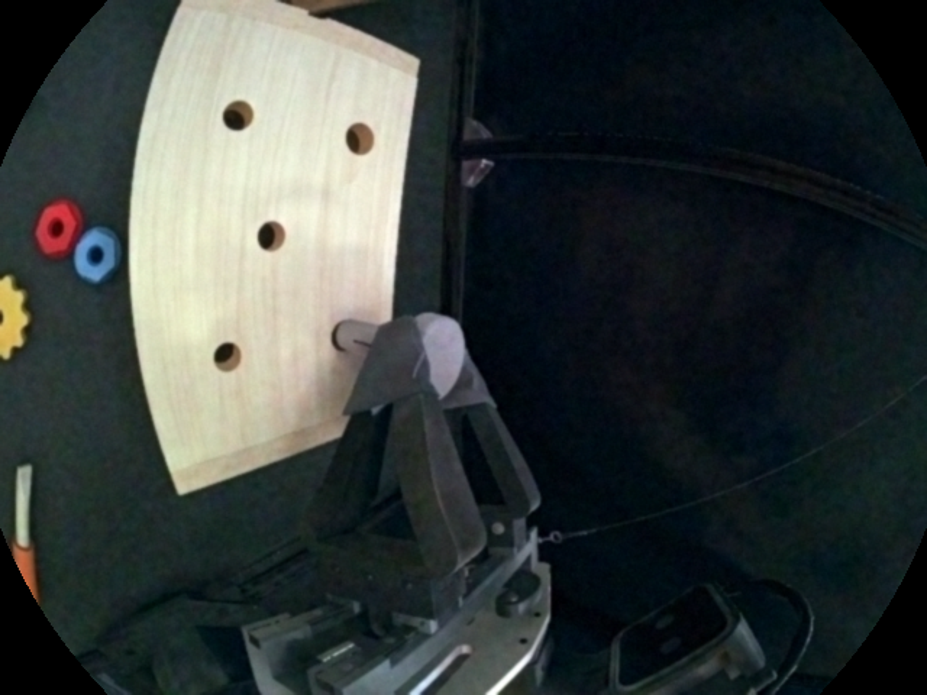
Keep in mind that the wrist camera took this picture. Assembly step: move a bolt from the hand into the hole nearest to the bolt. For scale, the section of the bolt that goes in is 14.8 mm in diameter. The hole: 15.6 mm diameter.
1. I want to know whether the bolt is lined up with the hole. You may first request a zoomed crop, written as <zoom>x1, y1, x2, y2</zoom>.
<zoom>290, 260, 440, 410</zoom>
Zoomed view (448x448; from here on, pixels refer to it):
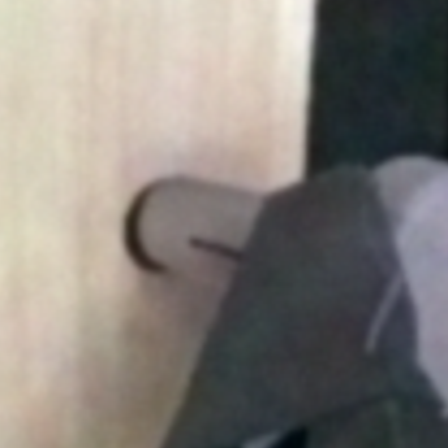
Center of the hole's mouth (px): (163, 225)
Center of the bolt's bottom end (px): (172, 219)
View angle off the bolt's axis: 42°
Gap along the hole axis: 4.0 mm
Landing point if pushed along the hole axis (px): (159, 214)
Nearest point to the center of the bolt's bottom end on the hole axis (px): (176, 231)
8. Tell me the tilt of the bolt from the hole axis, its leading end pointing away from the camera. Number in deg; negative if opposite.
-5
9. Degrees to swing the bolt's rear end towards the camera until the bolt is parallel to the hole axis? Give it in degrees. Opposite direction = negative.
5
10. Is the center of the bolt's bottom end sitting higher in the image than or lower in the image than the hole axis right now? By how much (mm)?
Higher, 1.4 mm
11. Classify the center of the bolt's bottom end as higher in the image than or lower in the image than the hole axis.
Higher
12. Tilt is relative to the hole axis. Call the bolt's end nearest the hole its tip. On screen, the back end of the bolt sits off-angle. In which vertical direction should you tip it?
Down
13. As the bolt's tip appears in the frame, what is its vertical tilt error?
Tip tilted down
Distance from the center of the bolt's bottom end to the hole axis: 2.3 mm
